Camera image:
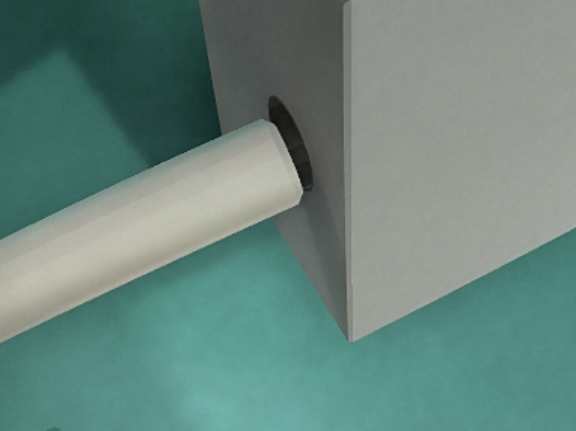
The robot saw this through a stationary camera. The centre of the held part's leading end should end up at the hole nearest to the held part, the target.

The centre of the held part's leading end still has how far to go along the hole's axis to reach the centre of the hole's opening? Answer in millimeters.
2 mm

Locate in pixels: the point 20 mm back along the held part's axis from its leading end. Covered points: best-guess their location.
(127, 230)

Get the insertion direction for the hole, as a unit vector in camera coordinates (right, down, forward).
[0.84, -0.40, 0.36]

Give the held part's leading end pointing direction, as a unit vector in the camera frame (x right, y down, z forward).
[0.89, -0.41, 0.21]

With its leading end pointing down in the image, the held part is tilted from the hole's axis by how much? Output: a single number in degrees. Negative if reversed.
-1

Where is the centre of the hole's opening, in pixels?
(289, 144)

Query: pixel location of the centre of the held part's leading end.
(287, 157)

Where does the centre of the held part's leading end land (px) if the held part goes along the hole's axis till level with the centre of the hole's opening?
(299, 153)

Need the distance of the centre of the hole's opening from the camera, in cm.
9.2 cm

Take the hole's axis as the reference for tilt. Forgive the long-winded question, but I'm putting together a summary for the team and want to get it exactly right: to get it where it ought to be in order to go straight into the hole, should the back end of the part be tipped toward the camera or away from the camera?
Toward

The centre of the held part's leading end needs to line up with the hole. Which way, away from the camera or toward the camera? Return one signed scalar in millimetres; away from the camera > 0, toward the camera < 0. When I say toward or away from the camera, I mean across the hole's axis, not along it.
3

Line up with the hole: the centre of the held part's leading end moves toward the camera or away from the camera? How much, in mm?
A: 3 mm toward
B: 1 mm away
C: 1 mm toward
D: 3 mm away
D

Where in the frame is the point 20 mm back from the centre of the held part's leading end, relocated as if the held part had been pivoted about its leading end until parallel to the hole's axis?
(125, 228)

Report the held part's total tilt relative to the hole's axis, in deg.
9
